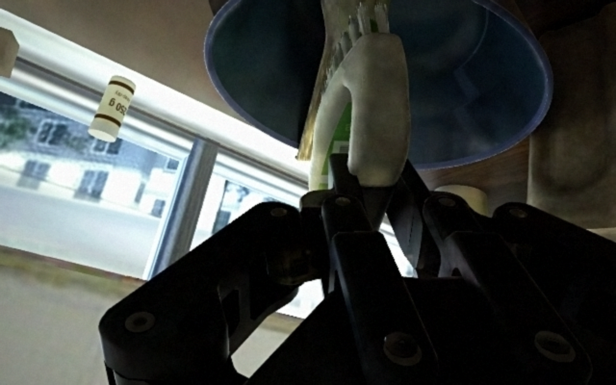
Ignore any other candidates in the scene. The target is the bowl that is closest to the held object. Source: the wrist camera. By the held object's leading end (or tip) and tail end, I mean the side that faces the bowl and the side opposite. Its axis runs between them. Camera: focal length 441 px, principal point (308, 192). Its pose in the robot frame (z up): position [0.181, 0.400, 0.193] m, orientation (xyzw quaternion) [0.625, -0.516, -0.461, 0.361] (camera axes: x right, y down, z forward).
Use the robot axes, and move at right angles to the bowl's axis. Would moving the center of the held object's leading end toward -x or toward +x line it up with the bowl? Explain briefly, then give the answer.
Move to the right ≈ 5.5 mm, along [0.06, -1.00, 0.00]
Move away from the viewer ≈ 34.0 mm, along [-1.00, -0.06, 0.00]
x: 5.5 × 0.06 + 34.0 × -1.0 = -33.7 mm
Answer: -x

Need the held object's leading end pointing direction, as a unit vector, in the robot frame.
[-0.20, 0.19, -0.96]

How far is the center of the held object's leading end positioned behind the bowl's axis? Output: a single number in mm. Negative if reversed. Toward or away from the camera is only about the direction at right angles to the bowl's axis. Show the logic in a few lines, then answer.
Leading end at (357, 89), bowl at (365, 102)
Gap along the axis ≈ 14.2 mm
Pushed straight in, it lands at (362, 62)
Its miss has a component of 38.6 px toward the viewer
Scale that way ≈ 1.13 px/mm
Offset = 38.6 / 1.13 = 34.2 mm
Answer: -34.2

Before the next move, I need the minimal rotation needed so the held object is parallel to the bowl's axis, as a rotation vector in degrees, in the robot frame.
[-11, -12, 0]

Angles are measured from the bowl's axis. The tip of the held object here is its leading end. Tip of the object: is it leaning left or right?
Left.

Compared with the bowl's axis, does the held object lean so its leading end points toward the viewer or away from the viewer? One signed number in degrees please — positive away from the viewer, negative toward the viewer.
11

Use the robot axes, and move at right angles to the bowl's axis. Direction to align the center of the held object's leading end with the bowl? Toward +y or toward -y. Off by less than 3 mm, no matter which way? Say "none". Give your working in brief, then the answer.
Move to the right ≈ 5.5 mm, along [0.06, -1.00, 0.00]
Move away from the viewer ≈ 34.0 mm, along [-1.00, -0.06, 0.00]
y: 5.5 × -1.0 + 34.0 × -0.06 = -7.5 mm
Answer: -y

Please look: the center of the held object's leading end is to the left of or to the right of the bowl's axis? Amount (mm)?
Left, 5.5 mm

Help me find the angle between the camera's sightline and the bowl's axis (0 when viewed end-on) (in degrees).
59°

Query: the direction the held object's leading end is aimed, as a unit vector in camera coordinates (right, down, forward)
[0.00, -0.87, 0.50]

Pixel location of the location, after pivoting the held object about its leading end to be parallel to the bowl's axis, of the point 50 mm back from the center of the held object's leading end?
(336, 191)
